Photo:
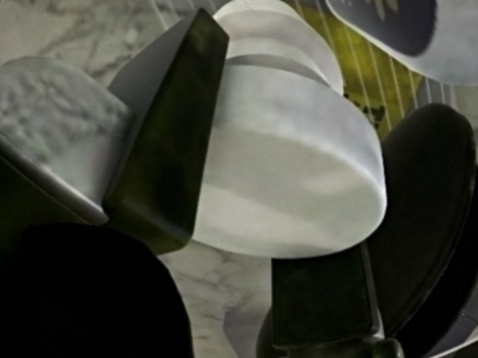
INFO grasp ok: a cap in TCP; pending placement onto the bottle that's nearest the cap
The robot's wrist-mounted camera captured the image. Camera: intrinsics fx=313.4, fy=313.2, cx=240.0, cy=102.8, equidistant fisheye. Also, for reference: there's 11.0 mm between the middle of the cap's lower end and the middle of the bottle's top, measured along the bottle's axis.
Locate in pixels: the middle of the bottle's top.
[258, 141]
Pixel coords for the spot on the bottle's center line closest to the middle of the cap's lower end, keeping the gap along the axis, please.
[258, 170]
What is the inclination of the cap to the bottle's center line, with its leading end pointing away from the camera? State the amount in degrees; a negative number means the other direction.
-20
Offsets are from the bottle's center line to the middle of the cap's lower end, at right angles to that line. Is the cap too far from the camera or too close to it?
Too close to the camera, by 1.9 mm.
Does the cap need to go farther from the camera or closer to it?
Farther from the camera, by 1.9 mm.
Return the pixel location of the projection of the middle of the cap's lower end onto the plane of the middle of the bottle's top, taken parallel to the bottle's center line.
[257, 134]
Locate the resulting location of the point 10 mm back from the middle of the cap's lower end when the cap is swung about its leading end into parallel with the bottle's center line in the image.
[257, 196]
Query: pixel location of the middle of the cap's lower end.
[257, 162]
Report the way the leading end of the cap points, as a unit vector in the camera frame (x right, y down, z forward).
[0.20, -0.69, 0.70]
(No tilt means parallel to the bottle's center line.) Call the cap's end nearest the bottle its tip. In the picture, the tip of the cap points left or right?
right
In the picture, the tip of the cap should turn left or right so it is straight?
left
